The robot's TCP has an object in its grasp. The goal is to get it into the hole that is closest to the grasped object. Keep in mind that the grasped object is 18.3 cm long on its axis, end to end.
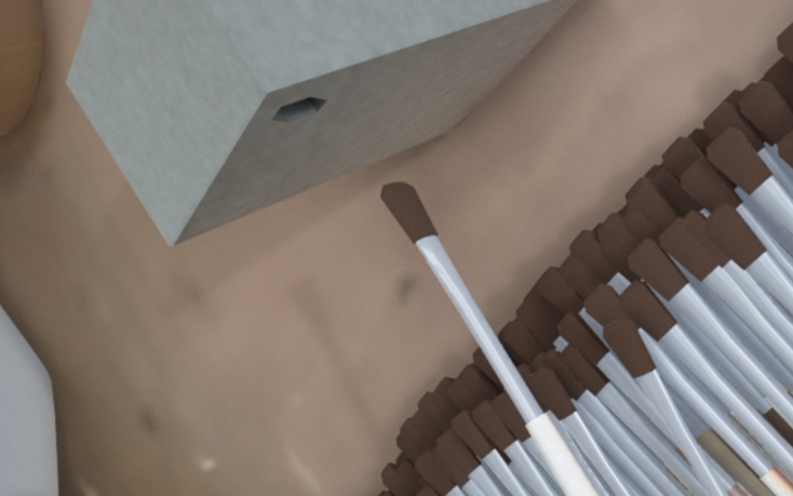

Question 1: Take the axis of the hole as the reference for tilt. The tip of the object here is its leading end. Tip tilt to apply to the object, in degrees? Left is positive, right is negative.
+2°
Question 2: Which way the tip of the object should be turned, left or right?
It should be turned to the left.
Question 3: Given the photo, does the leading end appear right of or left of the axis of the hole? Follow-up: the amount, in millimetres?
right, 5.4 mm
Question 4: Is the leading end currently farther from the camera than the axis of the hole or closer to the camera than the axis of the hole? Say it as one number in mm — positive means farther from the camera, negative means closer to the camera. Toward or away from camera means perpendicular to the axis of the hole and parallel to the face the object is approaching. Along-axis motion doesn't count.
6.7
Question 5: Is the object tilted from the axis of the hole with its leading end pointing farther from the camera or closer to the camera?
farther
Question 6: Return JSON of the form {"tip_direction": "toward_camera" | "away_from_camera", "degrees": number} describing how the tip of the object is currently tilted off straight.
{"tip_direction": "away_from_camera", "degrees": 7}
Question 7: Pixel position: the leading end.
[392, 184]
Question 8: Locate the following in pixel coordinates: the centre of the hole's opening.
[299, 109]
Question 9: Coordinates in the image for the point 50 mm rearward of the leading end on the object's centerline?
[569, 474]
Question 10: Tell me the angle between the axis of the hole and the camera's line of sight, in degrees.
72 degrees
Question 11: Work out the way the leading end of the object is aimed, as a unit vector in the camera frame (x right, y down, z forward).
[-0.51, -0.84, 0.20]
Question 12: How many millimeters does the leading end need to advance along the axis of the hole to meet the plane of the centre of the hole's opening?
15.2 mm
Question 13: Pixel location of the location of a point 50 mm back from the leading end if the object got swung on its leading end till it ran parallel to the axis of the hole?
[576, 466]
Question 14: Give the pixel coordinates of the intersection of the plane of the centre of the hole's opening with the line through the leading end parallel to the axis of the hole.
[338, 101]
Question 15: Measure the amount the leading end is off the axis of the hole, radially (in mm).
8.6 mm
